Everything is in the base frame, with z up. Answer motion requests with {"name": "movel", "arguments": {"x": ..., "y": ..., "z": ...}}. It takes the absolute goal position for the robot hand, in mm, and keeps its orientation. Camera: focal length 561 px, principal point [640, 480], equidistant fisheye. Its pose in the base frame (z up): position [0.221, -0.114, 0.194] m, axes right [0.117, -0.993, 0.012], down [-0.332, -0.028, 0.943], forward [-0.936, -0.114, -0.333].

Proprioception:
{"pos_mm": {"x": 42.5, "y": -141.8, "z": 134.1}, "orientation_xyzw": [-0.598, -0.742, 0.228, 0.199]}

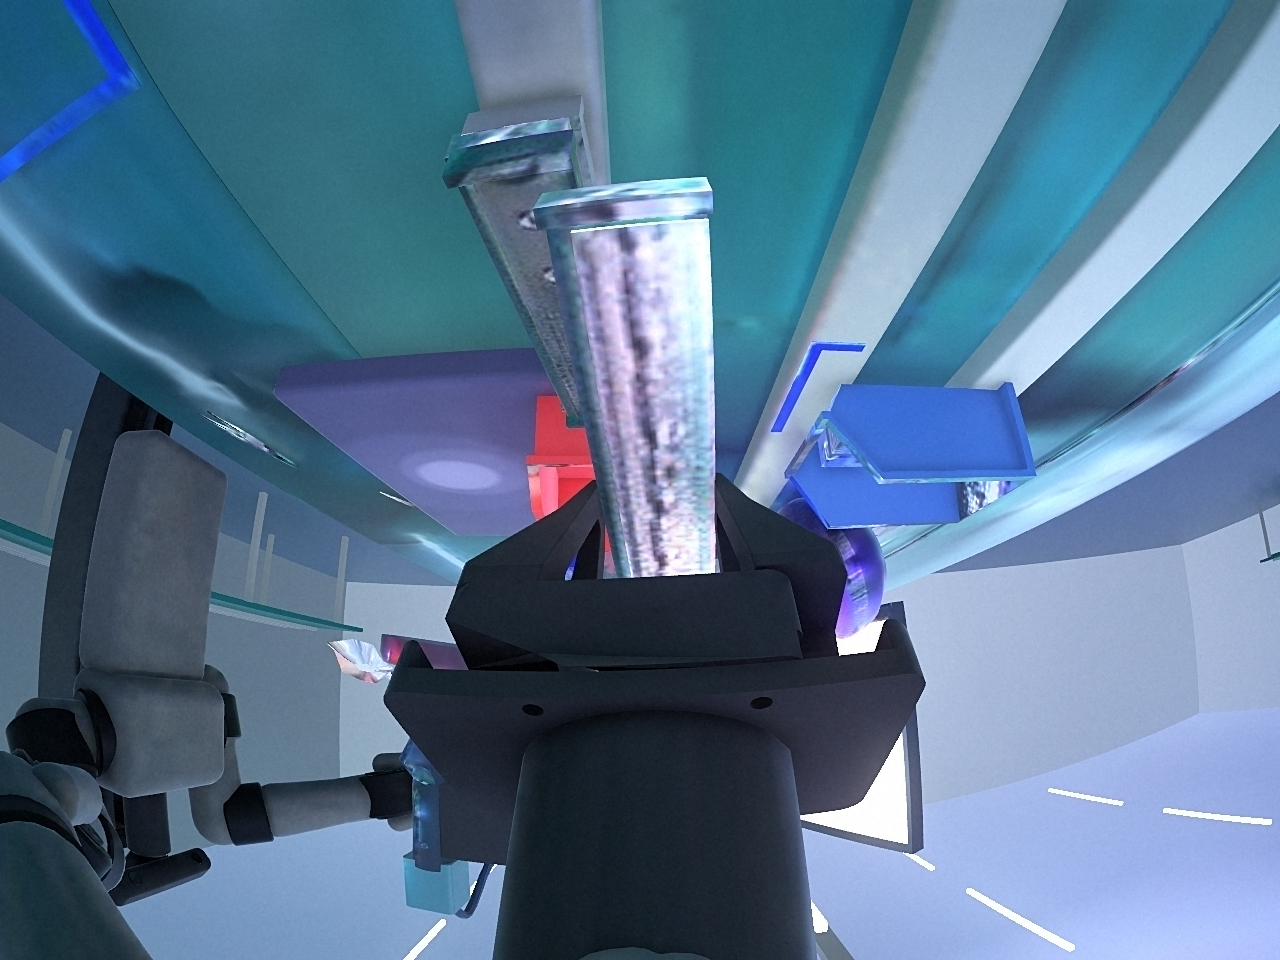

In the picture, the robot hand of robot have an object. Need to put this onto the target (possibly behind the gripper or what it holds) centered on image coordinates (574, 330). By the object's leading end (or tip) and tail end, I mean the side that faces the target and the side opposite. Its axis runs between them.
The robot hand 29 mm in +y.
{"name": "movel", "arguments": {"x": 42.5, "y": -112.8, "z": 134.1}}
